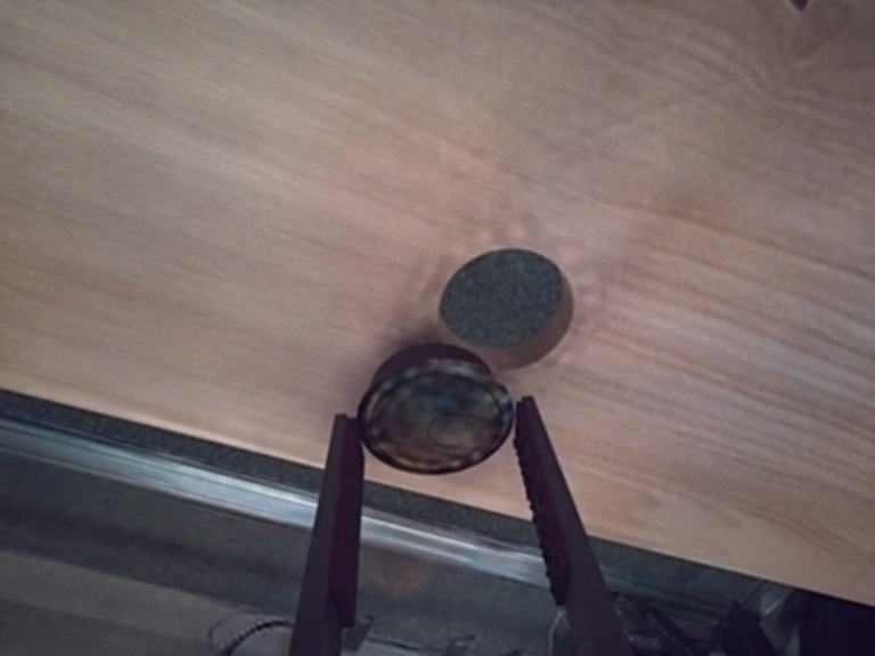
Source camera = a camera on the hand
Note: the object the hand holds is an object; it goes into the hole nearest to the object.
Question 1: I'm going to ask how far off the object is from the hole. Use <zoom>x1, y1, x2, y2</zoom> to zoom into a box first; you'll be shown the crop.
<zoom>130, 100, 650, 620</zoom>
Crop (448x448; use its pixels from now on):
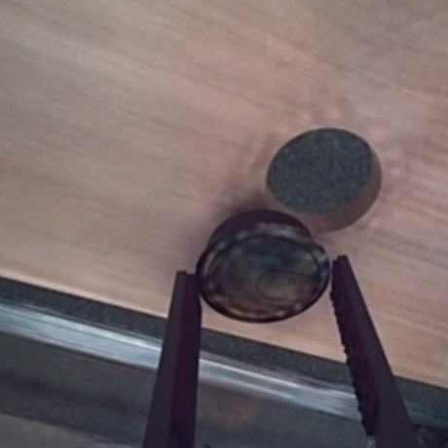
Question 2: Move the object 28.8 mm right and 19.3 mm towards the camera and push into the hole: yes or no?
No. Swing the object's back end 6 degrees towards the camera, pivoting on its leading end. Then make that move, and slide it straight in.
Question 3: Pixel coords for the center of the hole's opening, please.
(323, 184)
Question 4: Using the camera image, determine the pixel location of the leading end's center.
(260, 253)
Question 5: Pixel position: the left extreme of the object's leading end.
(207, 263)
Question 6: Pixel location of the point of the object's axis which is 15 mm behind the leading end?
(262, 281)
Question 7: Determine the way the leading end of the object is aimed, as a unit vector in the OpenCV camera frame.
[-0.06, -0.56, 0.82]
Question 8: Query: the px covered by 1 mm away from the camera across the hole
2.3
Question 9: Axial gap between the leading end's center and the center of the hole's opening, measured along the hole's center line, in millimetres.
10.1 mm
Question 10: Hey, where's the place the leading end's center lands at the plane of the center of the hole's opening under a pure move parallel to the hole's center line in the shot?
(259, 239)
